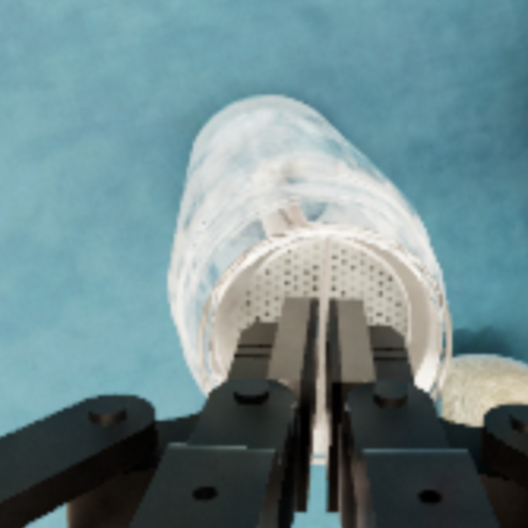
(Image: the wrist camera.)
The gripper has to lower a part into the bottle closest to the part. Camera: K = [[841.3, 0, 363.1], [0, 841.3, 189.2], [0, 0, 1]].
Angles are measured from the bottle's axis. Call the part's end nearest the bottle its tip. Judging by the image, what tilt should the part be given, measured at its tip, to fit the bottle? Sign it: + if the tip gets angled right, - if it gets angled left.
-3.9°

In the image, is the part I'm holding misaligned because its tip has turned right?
Yes
